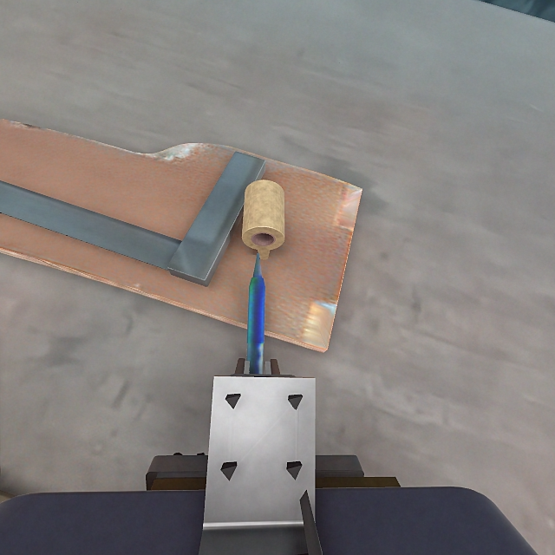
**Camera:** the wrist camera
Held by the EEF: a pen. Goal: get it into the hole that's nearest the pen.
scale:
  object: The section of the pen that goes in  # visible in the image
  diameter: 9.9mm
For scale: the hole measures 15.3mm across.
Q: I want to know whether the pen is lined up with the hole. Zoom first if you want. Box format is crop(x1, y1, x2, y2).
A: crop(210, 210, 310, 310)
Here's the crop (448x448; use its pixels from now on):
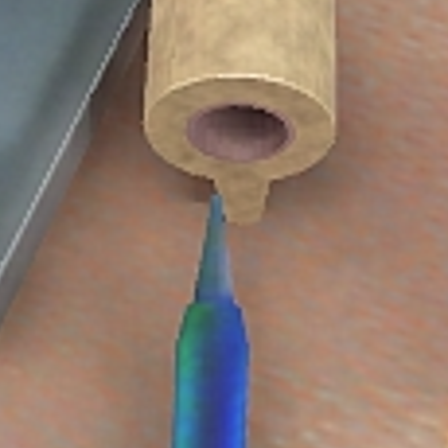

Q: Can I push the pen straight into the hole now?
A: Not yet. Swing the pen's rear end 12.3 deg toward the camera, pivoting on its leading end. Shift the pen 0.34 cm right and 0.32 cm toward the camera. Then slide it straight in.
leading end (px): [216, 195]
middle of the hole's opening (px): [240, 132]
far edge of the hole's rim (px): [238, 158]
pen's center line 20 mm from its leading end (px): [213, 317]
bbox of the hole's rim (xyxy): [192, 105, 287, 158]
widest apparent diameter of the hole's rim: 96 px
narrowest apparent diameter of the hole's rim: 53 px
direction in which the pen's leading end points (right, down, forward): [0.01, -0.97, 0.23]
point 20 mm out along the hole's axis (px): [236, 242]
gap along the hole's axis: 1.00 cm
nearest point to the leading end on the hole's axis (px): [238, 186]
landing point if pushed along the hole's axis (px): [218, 142]
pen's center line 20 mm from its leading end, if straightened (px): [212, 308]
